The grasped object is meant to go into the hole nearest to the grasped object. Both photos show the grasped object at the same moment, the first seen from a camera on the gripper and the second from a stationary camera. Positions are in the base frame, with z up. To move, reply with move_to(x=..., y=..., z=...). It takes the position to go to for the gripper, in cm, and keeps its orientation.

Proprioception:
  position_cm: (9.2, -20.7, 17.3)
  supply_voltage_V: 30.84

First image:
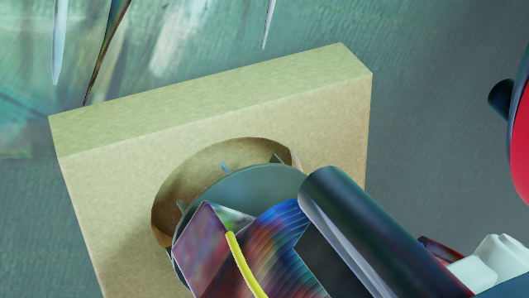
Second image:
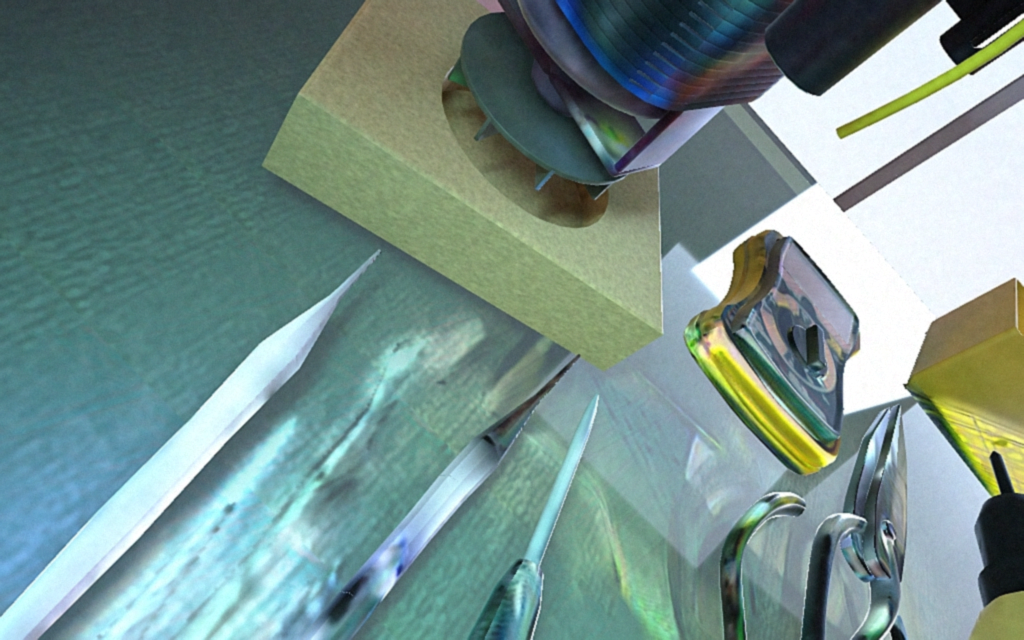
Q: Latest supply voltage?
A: 30.84 V

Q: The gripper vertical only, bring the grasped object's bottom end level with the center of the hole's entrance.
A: move_to(x=9.2, y=-20.7, z=16.7)

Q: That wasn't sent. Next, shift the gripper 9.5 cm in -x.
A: move_to(x=-0.3, y=-20.7, z=17.3)
